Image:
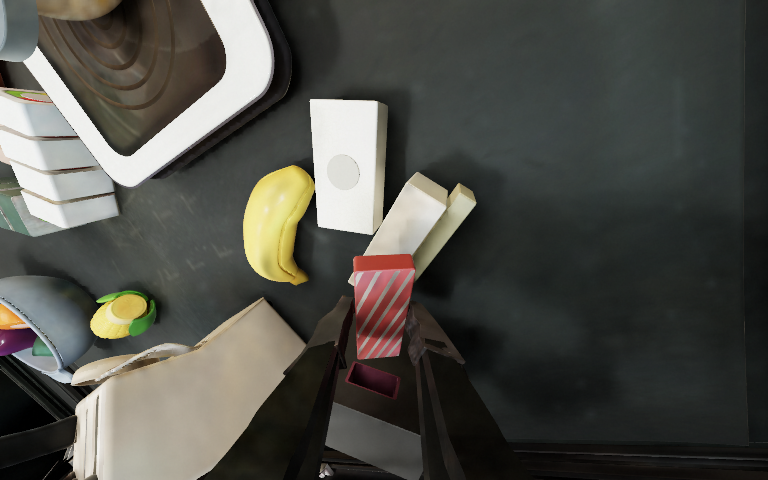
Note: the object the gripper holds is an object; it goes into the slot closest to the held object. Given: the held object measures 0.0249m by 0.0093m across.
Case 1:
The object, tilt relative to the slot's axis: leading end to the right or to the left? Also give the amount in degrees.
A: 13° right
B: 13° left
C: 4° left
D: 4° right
D

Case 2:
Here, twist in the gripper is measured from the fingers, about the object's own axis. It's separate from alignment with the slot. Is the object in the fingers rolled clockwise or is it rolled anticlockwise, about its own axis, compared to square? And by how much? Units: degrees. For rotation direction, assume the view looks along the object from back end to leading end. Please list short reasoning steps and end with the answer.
Across its leading end, its midline runs from [357, 352] to [398, 348]
Square in the fingers, that would run from [357, 349] to [398, 351]
So it's rolled about 8° anticlockwise
Answer: 8° anticlockwise

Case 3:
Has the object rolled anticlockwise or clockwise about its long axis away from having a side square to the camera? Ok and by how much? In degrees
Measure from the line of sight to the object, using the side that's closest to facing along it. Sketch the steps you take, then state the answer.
Across its leading end, its midline runs from [357, 352] to [398, 348]
Square to the camera, that would run from [357, 348] to [398, 352]
So it's rolled about 10° anticlockwise
Answer: 10° anticlockwise

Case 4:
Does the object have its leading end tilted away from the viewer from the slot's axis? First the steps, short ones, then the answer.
If it were straight, the object would be seen about 40° from end-on
It's seen about 26° from end-on
Its back end leans 40 - 26 = 14° toward the viewer, so its leading end points away from the viewer
Answer: yes

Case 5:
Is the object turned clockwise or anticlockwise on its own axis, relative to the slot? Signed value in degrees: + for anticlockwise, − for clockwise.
23

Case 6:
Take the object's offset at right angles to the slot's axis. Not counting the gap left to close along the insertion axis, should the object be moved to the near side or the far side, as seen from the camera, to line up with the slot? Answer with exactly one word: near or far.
near

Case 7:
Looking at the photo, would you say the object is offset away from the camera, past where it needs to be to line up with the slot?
Yes

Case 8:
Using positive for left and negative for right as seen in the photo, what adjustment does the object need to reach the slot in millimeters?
-1.1 mm

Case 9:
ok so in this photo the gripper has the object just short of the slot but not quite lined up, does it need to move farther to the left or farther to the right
farther to the right
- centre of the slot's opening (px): [373, 379]
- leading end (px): [377, 350]
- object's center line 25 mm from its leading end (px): [379, 328]
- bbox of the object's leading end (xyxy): [356, 341, 399, 360]
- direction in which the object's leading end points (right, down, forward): [-0.05, 0.77, 0.64]
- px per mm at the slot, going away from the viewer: 1.5
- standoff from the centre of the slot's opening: 20.9 mm
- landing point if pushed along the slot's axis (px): [373, 372]
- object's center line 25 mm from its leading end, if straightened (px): [384, 319]
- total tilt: 15°
